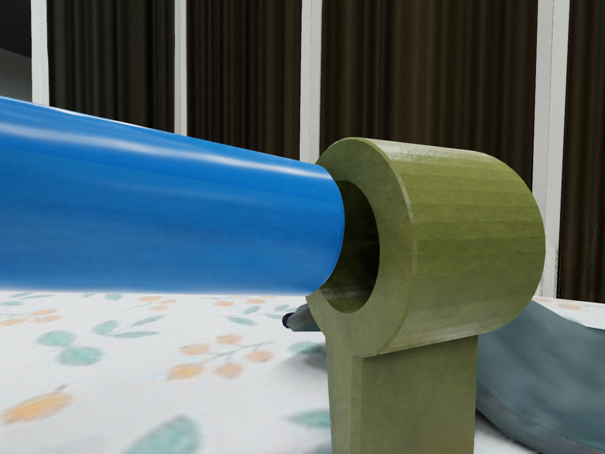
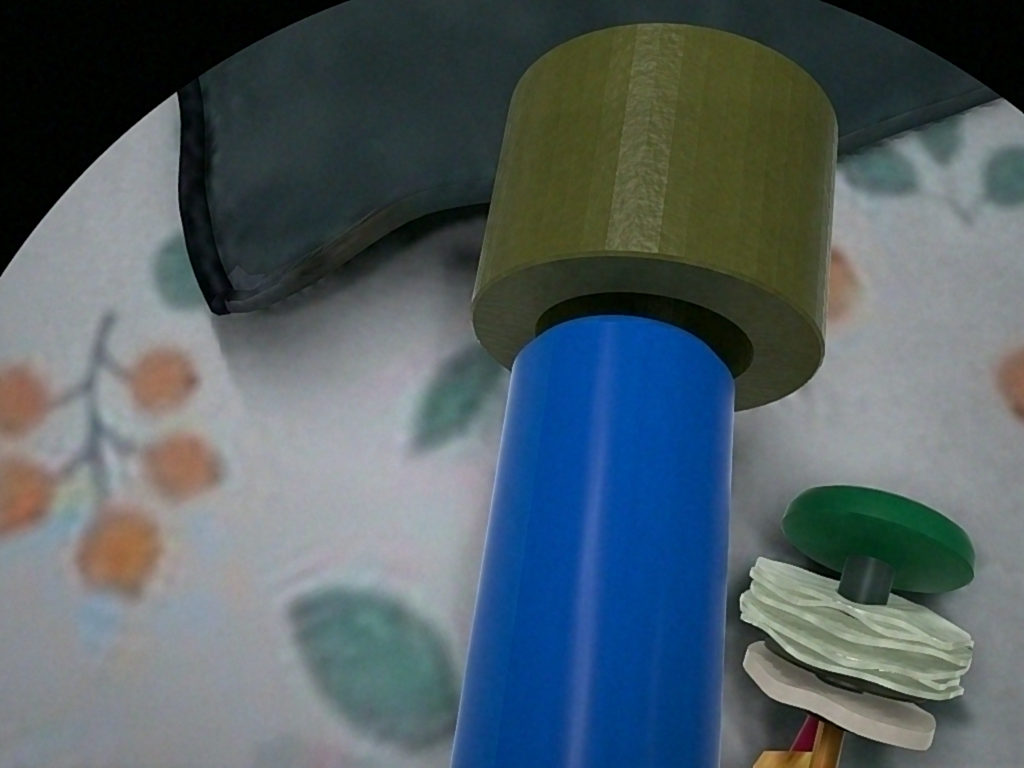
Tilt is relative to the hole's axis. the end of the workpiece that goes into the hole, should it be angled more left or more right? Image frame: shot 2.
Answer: right
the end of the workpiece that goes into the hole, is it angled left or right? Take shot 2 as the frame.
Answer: left
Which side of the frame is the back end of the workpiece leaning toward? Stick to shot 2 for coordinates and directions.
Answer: Right
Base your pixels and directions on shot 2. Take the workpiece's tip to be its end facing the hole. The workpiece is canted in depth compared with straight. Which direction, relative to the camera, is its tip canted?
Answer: Away from the camera
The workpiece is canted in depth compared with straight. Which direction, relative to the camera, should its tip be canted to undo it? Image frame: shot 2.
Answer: Toward the camera
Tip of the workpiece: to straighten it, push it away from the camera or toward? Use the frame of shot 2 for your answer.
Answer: Toward
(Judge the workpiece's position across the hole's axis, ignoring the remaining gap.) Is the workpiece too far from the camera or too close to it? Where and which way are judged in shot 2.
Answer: Too close to the camera, by 4.1 mm.
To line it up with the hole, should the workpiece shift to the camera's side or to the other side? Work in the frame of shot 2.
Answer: the other side
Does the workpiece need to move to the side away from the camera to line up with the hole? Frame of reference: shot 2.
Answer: Yes
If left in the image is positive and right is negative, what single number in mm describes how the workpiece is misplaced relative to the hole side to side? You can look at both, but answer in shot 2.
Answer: +2.6 mm
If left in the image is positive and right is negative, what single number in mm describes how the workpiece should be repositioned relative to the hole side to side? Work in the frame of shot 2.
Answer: -2.6 mm
